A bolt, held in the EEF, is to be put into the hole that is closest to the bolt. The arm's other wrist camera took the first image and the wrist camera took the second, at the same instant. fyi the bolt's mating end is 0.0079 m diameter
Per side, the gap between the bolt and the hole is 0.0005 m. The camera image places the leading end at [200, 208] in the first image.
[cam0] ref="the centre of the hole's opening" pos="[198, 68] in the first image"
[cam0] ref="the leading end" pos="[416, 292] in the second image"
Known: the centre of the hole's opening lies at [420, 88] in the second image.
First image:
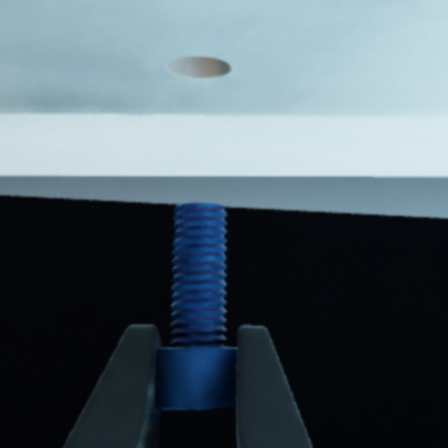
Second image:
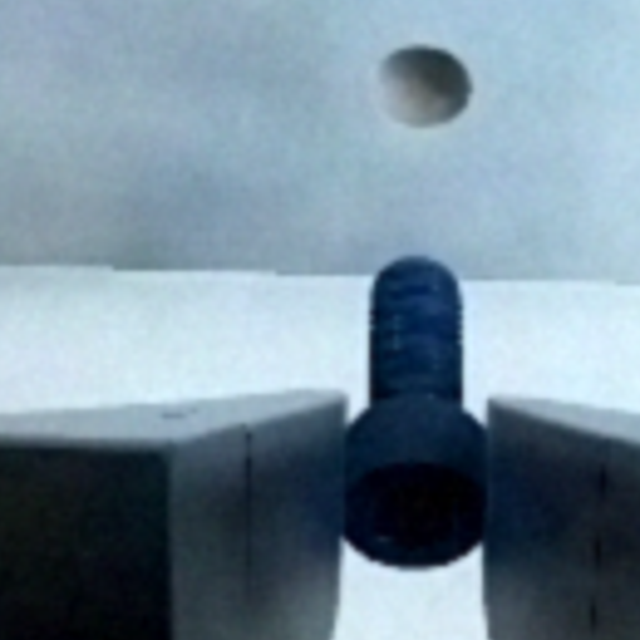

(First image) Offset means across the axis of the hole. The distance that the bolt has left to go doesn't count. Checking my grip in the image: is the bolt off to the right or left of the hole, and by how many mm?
Right, 0.6 mm

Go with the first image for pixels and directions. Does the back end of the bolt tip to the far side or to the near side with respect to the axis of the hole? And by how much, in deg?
near side, 1 degree

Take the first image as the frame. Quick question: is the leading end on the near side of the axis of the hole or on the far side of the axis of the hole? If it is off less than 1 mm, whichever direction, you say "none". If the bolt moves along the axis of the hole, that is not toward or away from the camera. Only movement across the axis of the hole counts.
far side

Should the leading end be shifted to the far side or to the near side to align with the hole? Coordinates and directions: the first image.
near side
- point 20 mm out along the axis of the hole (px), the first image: [195, 208]
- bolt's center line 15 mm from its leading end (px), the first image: [198, 312]
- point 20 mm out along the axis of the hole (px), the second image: [418, 225]
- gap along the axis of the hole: 0.0184 m
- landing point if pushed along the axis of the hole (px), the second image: [418, 165]
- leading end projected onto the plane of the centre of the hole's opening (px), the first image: [202, 88]
